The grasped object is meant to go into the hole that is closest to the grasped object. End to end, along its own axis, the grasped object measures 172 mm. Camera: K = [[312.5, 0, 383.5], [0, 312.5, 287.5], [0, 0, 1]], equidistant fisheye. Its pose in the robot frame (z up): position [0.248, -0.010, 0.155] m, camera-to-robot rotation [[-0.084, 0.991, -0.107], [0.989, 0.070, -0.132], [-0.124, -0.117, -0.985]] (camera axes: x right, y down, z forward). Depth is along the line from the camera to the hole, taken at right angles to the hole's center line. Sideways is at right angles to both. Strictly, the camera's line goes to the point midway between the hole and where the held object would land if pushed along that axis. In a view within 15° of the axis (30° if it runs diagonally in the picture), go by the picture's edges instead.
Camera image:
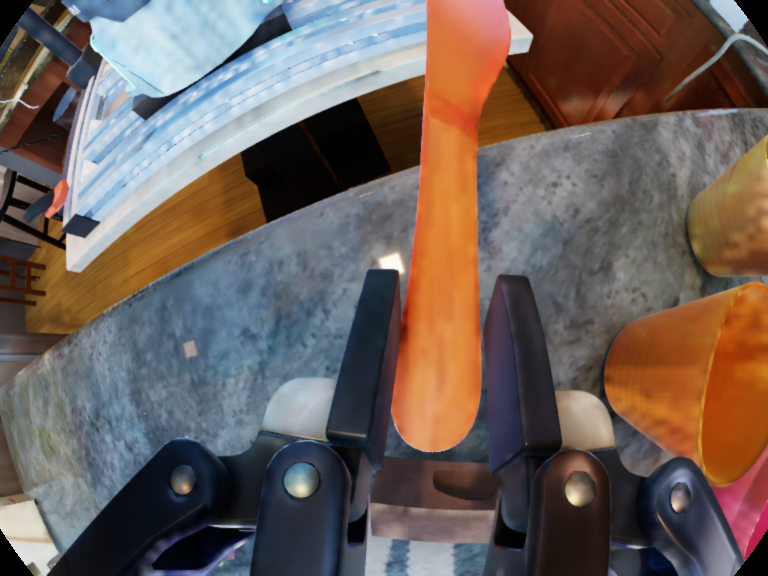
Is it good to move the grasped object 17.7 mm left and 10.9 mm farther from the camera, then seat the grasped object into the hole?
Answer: No. That move goes the wrong way. Swing the grasped object's tail end 3° right and 13° closer to the camera, pivoting on its leading end. Shift the grasped object 17.7 mm right and 10.9 mm farther from the camera. Then guide it straight in.

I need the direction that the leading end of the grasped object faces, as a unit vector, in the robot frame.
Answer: [0.95, 0.00, -0.32]

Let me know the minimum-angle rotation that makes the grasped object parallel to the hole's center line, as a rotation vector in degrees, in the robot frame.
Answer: [0, 14, 0]

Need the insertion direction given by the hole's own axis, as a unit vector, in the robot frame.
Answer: [0.85, 0.00, -0.53]

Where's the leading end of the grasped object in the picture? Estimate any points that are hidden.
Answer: (428, 445)

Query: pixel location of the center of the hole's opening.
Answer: (470, 485)

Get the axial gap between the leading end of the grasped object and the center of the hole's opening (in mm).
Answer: 34.8 mm

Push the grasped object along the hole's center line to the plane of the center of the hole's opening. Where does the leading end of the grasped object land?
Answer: (418, 496)
